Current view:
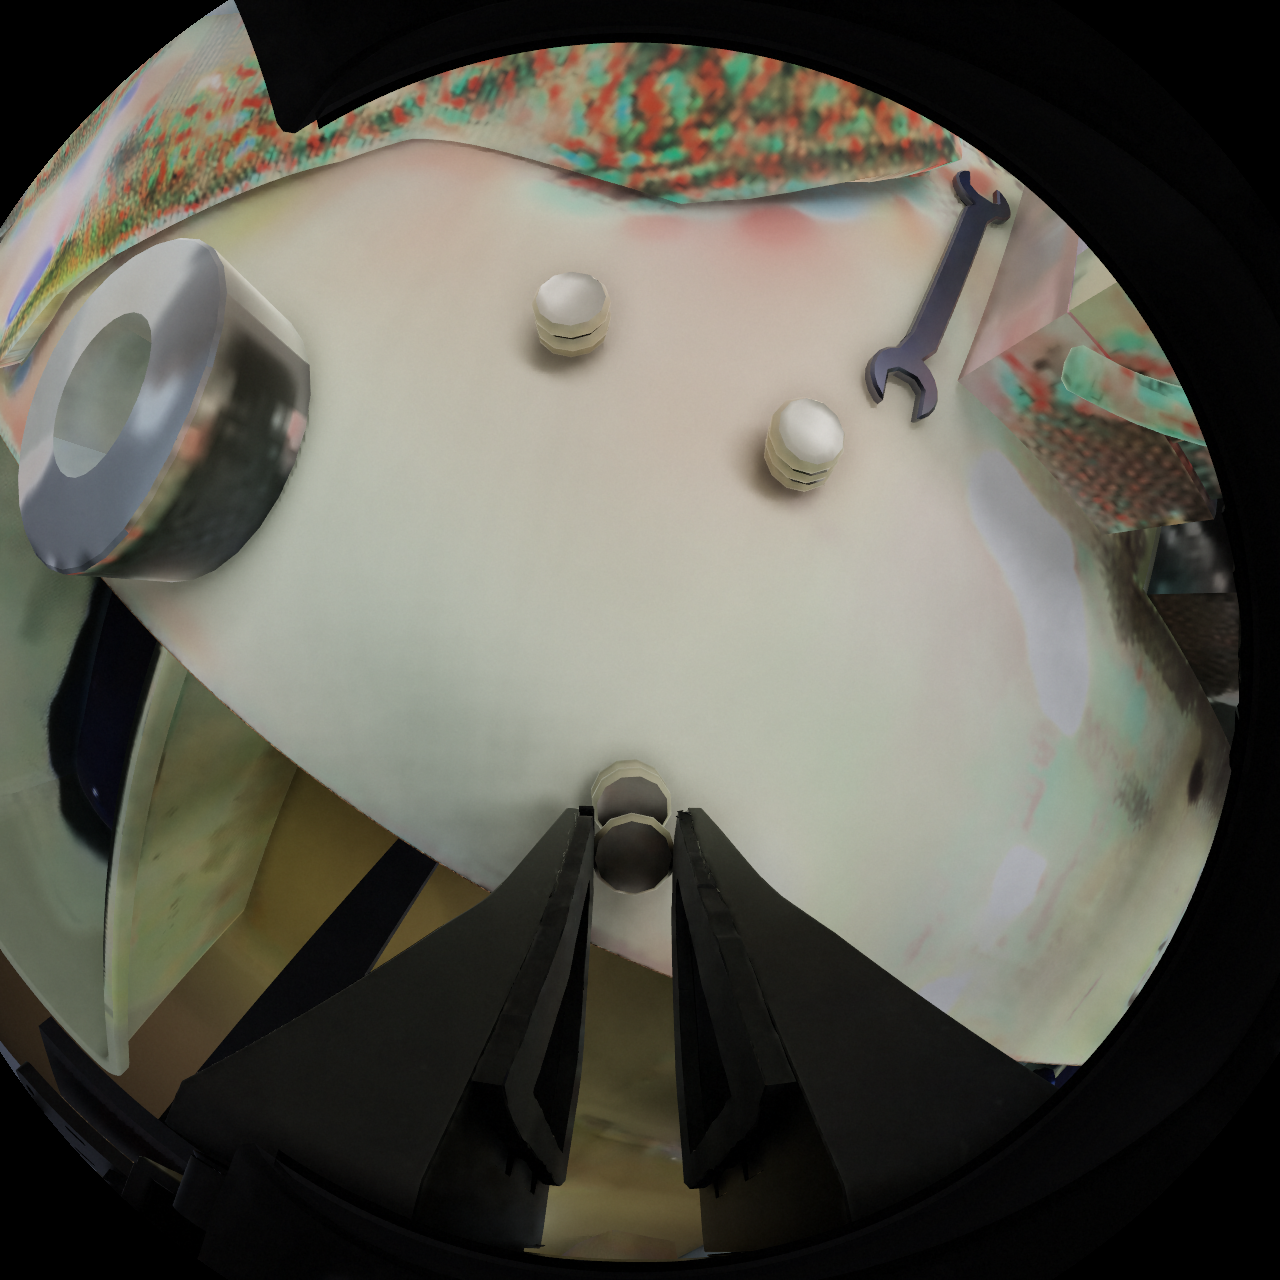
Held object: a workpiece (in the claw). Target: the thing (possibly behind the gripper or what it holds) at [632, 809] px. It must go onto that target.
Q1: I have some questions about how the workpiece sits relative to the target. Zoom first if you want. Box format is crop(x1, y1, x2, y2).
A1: crop(530, 740, 730, 940)
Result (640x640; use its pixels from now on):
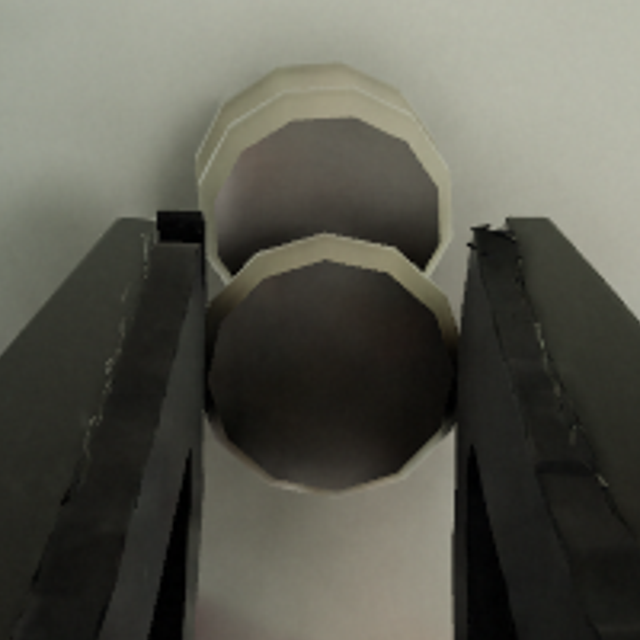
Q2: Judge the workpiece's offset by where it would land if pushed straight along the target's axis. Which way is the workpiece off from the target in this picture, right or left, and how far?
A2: Left, 1.2 mm
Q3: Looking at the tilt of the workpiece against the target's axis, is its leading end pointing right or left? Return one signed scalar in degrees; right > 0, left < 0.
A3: 2
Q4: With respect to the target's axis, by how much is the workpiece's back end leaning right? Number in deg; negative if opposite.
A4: -2
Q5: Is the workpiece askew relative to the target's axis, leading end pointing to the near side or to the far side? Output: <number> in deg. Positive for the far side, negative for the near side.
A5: 12
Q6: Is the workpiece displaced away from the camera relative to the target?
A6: Yes
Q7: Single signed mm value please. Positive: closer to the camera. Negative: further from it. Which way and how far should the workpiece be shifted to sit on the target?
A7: 7.3
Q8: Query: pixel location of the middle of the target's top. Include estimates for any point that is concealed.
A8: [328, 223]
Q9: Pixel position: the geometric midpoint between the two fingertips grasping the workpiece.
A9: [332, 301]
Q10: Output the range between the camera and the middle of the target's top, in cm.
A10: 10.6 cm
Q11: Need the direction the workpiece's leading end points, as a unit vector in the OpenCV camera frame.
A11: [-0.02, 0.16, 0.99]
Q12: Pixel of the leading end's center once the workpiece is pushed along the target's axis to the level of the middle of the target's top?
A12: [326, 330]
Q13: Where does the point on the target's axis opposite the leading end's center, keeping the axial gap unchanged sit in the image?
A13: [333, 249]
